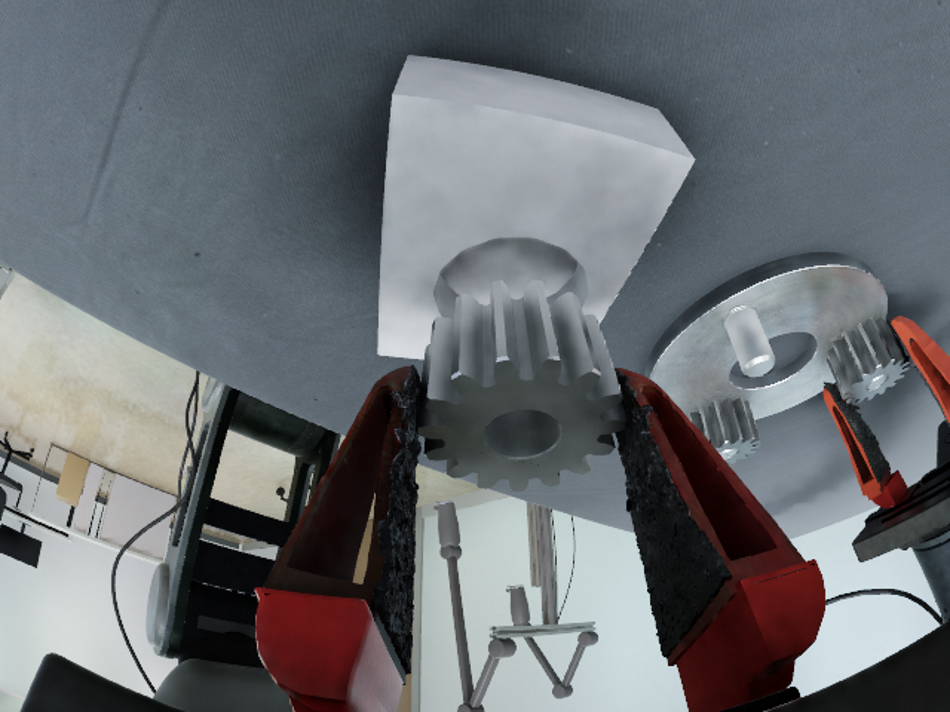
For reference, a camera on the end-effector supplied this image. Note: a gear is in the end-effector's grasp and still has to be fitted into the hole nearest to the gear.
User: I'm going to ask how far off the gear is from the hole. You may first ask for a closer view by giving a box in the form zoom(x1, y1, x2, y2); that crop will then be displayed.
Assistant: zoom(270, 90, 670, 490)
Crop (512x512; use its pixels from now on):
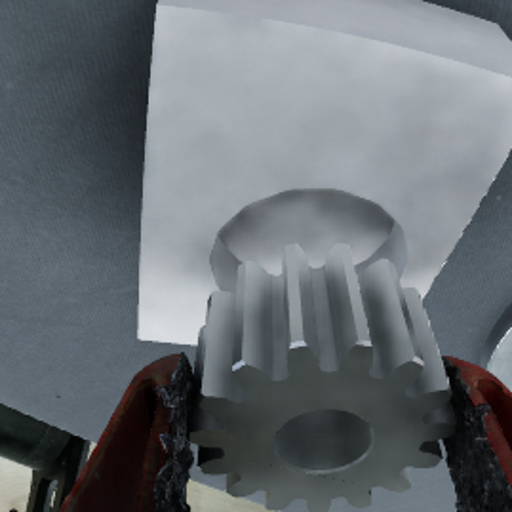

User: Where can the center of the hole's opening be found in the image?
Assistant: [309, 264]

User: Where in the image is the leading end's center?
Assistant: [313, 337]

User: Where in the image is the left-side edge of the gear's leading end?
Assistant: [201, 347]

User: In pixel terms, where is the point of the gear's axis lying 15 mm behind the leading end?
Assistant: [319, 396]

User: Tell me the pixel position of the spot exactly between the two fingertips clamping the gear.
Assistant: [314, 386]

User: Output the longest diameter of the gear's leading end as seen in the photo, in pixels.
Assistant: 224

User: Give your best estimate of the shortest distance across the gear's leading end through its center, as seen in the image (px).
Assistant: 171

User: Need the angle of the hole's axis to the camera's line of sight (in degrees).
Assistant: 48

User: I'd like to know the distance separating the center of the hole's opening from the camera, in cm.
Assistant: 12.8 cm

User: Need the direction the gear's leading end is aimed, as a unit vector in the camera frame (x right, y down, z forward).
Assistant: [0.00, -0.66, 0.75]

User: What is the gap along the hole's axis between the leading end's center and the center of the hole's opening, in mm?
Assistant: 23.9

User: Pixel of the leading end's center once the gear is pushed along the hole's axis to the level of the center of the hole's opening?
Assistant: [306, 245]

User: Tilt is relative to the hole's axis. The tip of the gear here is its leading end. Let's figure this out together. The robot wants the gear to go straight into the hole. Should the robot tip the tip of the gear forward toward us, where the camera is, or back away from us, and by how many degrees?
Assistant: Forward toward us, 14 degrees.

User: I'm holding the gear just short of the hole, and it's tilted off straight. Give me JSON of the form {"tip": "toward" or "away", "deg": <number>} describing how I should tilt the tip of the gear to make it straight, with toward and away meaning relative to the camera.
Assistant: {"tip": "toward", "deg": 14}

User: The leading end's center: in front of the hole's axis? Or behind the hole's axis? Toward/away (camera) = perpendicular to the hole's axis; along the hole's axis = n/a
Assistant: in front

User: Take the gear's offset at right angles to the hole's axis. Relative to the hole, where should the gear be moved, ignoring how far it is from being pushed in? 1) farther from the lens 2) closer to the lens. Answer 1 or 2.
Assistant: 1

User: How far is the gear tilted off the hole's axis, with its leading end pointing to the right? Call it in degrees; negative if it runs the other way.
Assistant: -1

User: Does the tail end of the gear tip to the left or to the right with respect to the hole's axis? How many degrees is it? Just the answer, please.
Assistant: 1° right
